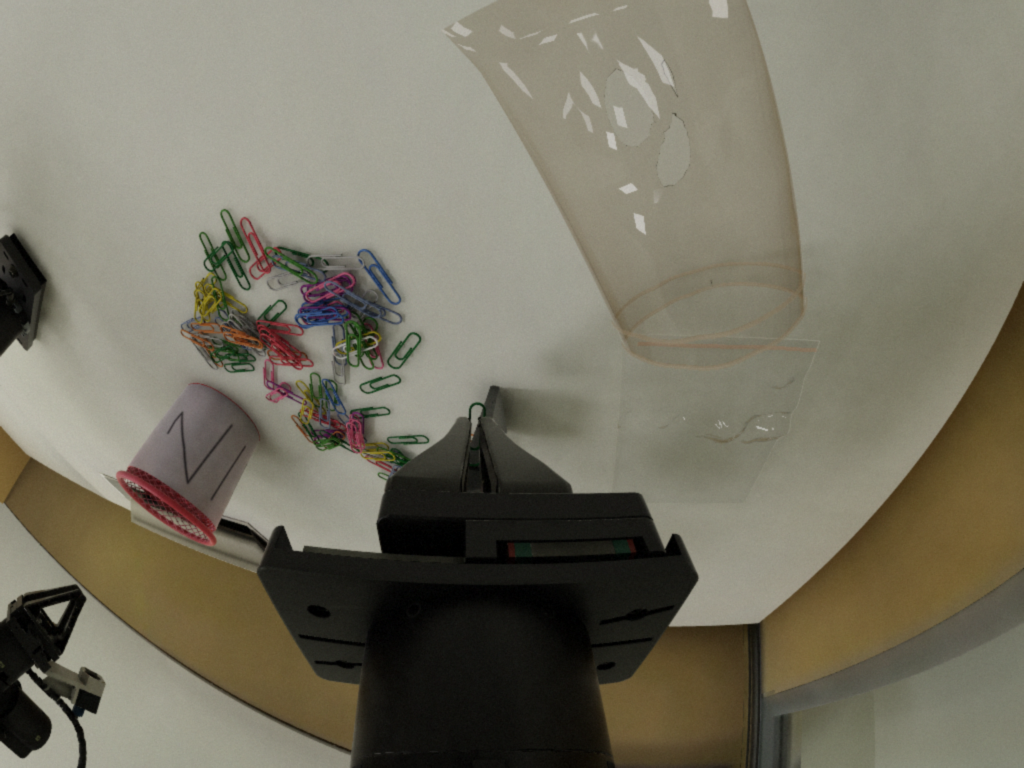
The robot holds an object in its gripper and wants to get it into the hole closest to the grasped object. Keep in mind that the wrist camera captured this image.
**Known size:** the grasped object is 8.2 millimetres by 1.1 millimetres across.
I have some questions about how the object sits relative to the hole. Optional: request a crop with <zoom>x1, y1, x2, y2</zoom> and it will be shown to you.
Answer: <zoom>420, 380, 520, 480</zoom>
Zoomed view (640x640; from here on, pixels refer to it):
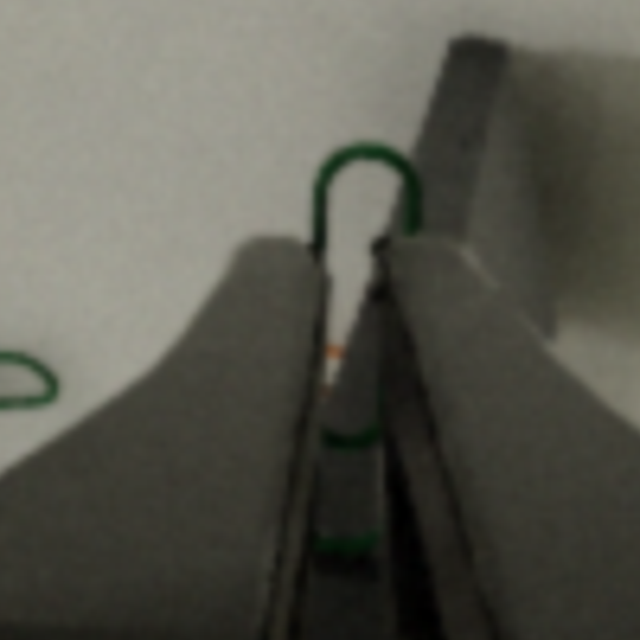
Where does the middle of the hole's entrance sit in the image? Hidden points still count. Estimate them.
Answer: [329, 562]
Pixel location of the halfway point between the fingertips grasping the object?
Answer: [353, 309]
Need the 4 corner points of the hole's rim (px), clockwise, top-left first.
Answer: [268, 542], [398, 555], [391, 582], [261, 569]
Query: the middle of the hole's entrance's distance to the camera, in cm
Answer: 19.6 cm
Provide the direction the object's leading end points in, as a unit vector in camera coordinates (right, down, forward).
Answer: [-0.08, 0.92, 0.39]
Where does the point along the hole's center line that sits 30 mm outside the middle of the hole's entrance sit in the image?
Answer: [245, 283]
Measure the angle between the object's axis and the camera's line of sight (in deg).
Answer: 56°
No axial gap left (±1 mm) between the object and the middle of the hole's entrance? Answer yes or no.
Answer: Yes
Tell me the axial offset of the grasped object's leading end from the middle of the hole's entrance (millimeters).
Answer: 0 mm
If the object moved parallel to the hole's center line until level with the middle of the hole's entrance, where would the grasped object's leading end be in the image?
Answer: [343, 556]
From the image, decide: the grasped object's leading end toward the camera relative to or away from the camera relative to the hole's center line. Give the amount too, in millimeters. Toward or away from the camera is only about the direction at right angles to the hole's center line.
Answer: 0 mm
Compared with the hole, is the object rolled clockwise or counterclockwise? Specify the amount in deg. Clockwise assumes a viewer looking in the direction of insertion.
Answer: Counterclockwise, 14°
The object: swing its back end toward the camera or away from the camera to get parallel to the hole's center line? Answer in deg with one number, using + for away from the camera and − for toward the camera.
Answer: -18
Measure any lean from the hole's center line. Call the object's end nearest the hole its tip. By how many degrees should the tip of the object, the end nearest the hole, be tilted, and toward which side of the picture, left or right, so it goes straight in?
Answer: 16° to the right
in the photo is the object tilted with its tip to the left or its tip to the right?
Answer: left
